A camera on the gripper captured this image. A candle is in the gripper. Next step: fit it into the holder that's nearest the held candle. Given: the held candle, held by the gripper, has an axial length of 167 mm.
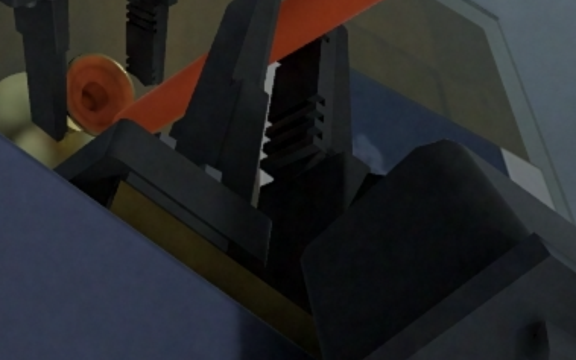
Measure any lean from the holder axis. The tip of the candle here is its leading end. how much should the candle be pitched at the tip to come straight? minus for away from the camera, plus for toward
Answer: +2.2°
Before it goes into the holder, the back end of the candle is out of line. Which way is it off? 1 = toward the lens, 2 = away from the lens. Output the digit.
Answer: 1
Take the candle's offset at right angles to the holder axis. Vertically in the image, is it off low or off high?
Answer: Low
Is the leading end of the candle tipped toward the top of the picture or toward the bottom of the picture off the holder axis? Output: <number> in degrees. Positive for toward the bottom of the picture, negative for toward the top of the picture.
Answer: 1.6
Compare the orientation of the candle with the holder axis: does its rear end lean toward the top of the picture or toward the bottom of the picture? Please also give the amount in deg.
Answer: 1.6° up
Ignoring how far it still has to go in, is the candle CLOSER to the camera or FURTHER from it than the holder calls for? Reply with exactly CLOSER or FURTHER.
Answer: CLOSER
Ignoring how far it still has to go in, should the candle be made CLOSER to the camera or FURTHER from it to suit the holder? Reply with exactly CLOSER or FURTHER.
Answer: FURTHER
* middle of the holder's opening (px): (100, 92)
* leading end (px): (125, 128)
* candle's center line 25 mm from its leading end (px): (160, 106)
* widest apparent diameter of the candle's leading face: 34 px
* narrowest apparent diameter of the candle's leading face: 27 px
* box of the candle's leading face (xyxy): [111, 112, 139, 145]
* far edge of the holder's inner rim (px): (126, 77)
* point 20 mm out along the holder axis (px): (124, 75)
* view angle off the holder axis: 33.9°
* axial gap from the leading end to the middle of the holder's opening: 19 mm
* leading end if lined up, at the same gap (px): (122, 77)
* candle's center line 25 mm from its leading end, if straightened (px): (163, 107)
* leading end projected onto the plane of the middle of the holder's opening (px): (101, 142)
